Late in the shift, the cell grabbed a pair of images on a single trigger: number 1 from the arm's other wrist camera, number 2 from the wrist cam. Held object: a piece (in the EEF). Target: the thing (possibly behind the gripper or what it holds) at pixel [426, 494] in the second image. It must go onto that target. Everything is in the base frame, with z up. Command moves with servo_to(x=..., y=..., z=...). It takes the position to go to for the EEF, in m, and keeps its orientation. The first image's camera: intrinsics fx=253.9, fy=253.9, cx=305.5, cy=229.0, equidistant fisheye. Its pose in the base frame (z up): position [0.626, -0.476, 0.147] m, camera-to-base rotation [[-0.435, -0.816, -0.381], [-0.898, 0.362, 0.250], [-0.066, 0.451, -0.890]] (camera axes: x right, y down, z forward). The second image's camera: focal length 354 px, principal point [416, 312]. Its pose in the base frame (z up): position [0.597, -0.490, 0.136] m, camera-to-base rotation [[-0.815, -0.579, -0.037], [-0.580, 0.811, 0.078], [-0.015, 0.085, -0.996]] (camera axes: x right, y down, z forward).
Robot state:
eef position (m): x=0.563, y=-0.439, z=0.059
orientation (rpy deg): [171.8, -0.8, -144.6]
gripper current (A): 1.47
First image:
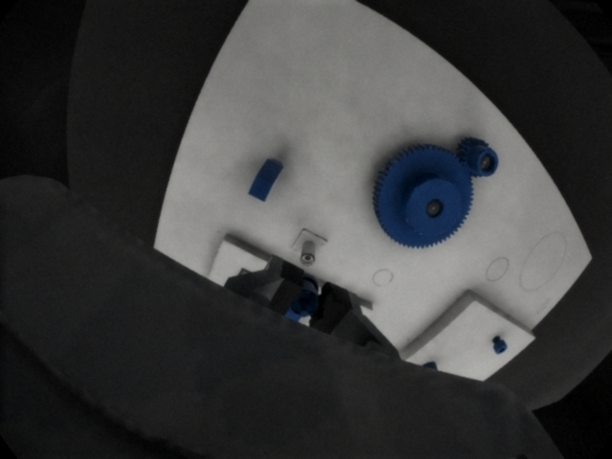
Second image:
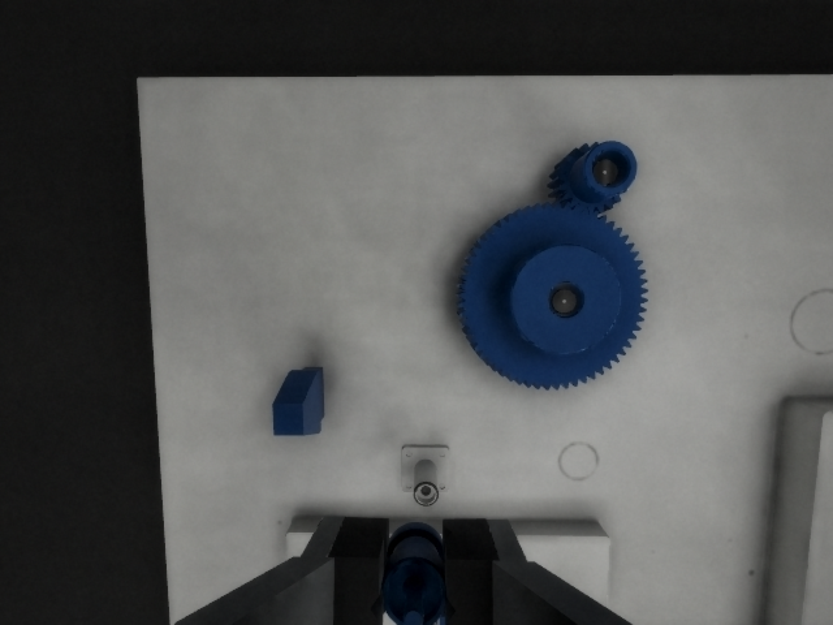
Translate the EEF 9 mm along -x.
servo_to(x=0.554, y=-0.439, z=0.059)
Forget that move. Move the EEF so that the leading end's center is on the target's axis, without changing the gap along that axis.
servo_to(x=0.558, y=-0.437, z=0.059)
